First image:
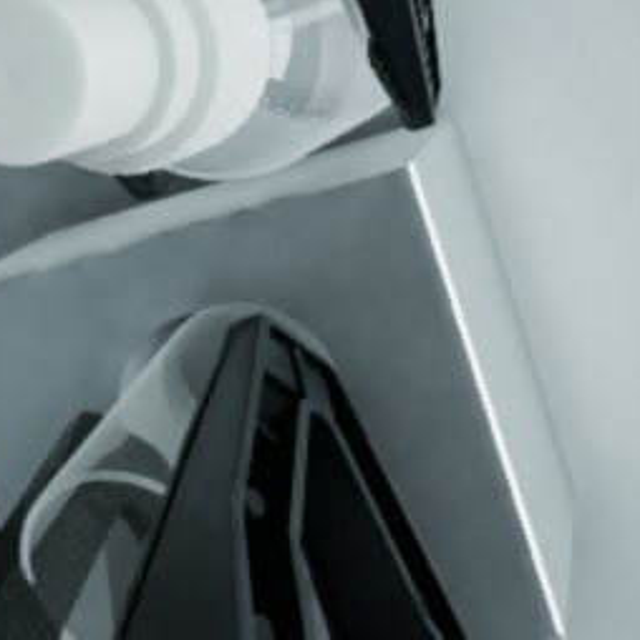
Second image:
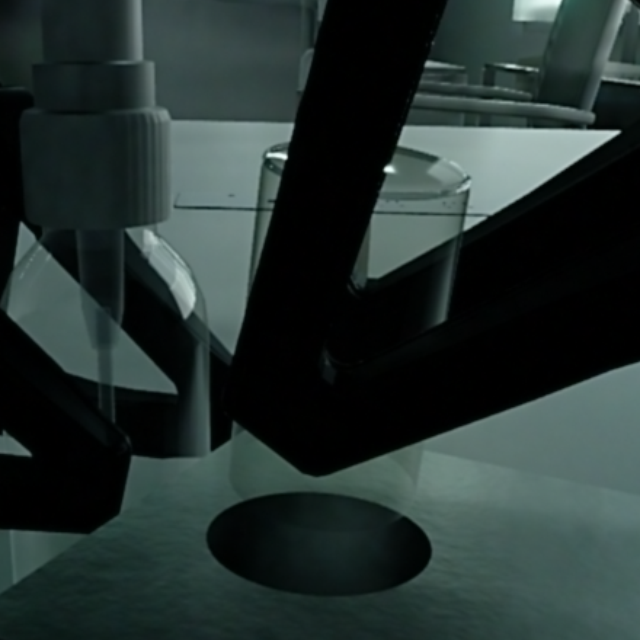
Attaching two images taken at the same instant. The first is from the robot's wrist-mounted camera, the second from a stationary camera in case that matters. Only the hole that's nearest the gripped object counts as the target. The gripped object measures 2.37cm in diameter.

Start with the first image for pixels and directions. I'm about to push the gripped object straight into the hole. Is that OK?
No. Swing the gripped object's tail end 2° right and 8° up in the image, pivoting on its leading end. Shift the gripped object 6 mm left and 5 mm down in the image. Then slide it straight in.
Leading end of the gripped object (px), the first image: (250, 389)
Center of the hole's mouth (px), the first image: (216, 412)
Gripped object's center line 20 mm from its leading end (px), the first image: (196, 471)
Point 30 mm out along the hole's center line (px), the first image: (135, 508)
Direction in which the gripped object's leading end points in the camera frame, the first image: [0.30, -0.29, 0.91]
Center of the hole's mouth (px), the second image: (318, 538)
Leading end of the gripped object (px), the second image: (321, 478)
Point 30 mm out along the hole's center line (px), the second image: (331, 297)
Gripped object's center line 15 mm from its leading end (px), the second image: (336, 372)
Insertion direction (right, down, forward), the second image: [-0.02, 0.95, 0.31]
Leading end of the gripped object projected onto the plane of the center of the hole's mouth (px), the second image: (319, 510)
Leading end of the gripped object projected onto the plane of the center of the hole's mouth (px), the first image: (259, 378)
